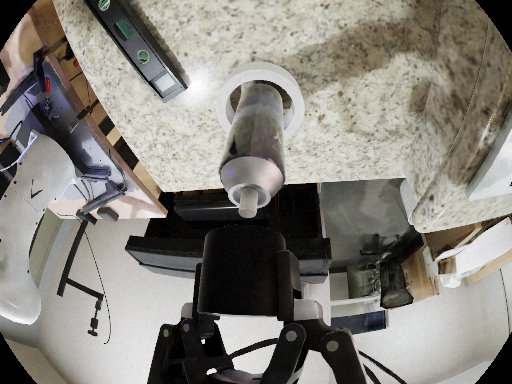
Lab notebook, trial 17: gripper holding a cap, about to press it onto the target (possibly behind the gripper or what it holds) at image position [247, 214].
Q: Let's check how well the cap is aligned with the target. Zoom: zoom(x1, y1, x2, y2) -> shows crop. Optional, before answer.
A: zoom(170, 180, 290, 300)
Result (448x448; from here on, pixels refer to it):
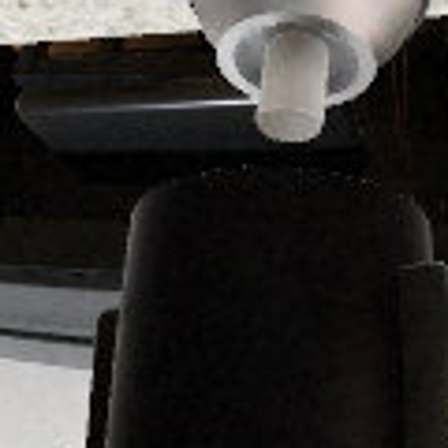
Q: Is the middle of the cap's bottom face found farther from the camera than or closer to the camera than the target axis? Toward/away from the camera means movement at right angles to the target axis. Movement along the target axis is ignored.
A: Farther
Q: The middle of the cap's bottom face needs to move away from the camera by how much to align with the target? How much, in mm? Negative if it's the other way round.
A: -6.4
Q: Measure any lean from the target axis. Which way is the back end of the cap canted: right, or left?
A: It's canted right.
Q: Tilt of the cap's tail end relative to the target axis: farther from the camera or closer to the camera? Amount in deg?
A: Farther, 1°
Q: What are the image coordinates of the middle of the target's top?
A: [288, 127]
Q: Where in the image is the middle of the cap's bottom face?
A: [280, 234]
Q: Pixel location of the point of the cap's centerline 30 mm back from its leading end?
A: [274, 405]
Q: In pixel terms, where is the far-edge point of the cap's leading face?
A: [274, 281]
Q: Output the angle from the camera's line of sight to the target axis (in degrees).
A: 59°
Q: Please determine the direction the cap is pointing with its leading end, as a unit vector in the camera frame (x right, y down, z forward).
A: [0.01, -0.80, 0.60]
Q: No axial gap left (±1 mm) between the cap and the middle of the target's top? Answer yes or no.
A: No
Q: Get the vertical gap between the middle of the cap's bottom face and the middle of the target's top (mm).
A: 17.7 mm
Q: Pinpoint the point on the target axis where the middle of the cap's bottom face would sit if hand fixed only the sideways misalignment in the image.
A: [277, 218]
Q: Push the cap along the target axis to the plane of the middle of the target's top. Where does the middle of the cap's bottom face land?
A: [290, 146]
